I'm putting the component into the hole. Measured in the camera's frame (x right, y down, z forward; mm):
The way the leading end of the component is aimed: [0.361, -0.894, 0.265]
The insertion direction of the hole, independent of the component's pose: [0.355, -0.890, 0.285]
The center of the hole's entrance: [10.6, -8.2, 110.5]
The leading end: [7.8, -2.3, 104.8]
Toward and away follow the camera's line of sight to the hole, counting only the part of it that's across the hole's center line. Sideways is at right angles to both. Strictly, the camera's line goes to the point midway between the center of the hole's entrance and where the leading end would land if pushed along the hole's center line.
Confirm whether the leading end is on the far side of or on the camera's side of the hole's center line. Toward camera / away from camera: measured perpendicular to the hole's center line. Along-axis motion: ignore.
Camera's side
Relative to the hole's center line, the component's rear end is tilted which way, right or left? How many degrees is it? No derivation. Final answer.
0°
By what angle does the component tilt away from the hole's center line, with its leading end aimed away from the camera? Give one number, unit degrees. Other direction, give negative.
-1
